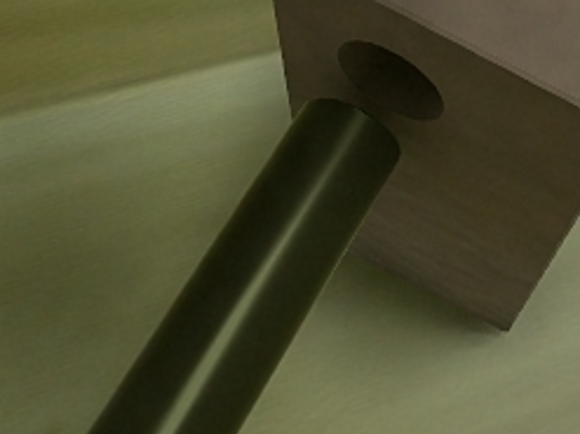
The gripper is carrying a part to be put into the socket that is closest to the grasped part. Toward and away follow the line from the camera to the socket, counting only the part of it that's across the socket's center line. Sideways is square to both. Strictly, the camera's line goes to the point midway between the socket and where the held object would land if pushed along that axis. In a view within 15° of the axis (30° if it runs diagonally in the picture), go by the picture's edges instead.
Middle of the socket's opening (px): (390, 82)
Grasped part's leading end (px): (354, 129)
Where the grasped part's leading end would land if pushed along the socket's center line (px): (367, 109)
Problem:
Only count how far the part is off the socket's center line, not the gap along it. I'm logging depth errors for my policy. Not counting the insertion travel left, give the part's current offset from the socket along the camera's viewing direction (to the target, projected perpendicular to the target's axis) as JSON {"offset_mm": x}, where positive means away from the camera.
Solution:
{"offset_mm": 10.4}
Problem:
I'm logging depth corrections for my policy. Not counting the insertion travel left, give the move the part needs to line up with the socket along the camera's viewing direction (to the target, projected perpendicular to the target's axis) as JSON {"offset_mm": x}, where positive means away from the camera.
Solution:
{"offset_mm": -10.4}
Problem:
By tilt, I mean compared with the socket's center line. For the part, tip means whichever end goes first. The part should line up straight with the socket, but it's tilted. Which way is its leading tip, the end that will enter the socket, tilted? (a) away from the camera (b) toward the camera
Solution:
a
